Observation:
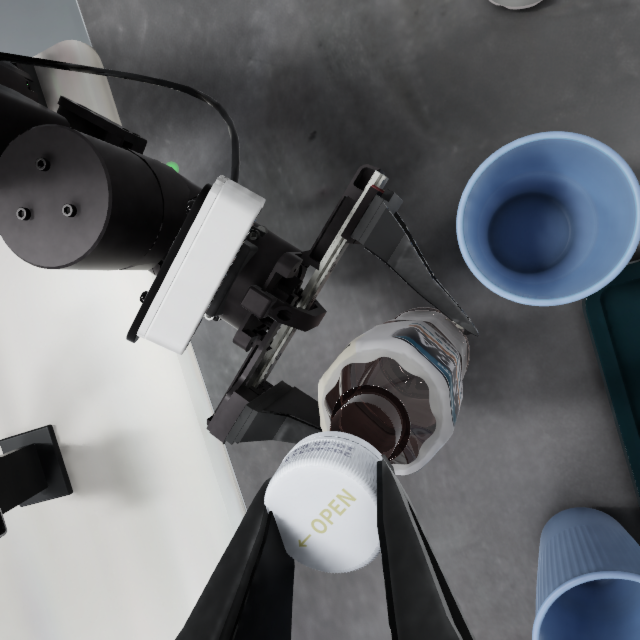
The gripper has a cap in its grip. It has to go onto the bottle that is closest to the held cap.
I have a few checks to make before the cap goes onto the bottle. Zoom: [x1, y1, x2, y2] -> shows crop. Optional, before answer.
[240, 320, 540, 620]
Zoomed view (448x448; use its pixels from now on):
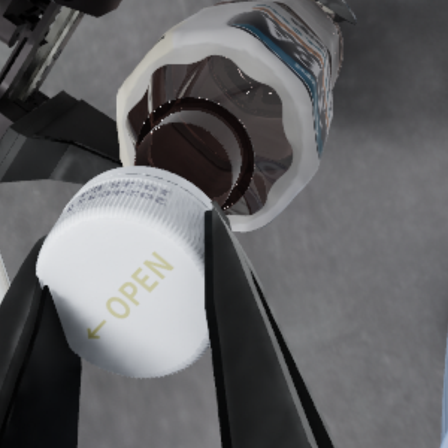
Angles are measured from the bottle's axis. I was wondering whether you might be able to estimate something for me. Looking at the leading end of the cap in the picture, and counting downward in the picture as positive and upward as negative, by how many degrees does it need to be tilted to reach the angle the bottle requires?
+9°
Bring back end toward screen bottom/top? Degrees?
Toward screen top, 9°
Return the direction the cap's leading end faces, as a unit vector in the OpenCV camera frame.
[0.27, -0.24, 0.93]
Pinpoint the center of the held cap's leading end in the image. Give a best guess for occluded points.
[147, 245]
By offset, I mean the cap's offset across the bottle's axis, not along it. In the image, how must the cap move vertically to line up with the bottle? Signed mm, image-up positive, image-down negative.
-4.6 mm
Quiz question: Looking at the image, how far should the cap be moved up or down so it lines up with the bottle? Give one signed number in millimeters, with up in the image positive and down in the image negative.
-4.6 mm
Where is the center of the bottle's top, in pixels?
[182, 172]
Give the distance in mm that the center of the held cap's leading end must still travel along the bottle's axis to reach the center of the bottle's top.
55.4 mm
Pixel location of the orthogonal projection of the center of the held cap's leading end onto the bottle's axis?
[112, 267]
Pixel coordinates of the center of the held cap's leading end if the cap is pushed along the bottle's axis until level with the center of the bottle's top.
[208, 156]
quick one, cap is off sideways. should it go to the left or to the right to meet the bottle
to the left
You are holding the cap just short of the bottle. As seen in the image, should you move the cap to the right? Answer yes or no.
No
